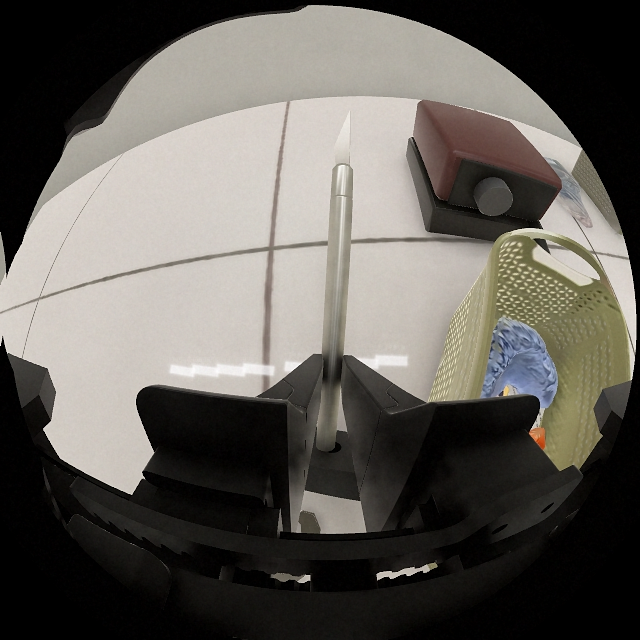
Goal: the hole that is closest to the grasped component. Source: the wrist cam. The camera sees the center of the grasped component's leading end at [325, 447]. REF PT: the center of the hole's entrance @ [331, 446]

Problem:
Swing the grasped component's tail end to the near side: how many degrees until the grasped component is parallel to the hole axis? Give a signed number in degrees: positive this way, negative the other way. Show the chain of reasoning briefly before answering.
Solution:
If it were straight, the grasped component would be seen about 54° from end-on
It's seen about 52° from end-on
Its tail end leans 54 - 52 = 2° to the near side, so its leading end points to the far side
So: -2
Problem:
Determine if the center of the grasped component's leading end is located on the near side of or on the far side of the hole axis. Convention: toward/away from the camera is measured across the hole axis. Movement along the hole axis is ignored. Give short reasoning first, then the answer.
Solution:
Leading end at [325, 447], hole at [331, 446]
Gap along the axis ≈ 1.4 mm
Pushed straight in, it lands at [325, 449]
Its miss has a component of 3.0 px to the near side
Scale that way ≈ 1.14 px/mm
Offset = 3.0 / 1.14 = 2.6 mm
So: Near side
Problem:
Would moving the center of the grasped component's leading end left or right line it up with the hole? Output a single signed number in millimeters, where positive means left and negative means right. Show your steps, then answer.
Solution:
Leading end at [325, 447], hole at [331, 446]
Gap along the axis ≈ 1.4 mm
Pushed straight in, it lands at [325, 449]
Its miss has a component of 5.8 px left
Scale that way ≈ 1.99 px/mm
Offset = 5.8 / 1.99 = 2.9 mm
So: -2.9
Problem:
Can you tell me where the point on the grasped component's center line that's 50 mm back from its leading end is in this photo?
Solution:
[332, 352]
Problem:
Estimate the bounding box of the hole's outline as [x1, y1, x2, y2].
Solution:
[320, 441, 341, 452]
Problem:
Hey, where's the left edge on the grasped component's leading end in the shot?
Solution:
[315, 446]
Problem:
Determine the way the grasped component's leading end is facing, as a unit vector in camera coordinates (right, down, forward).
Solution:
[-0.05, 0.98, 0.16]
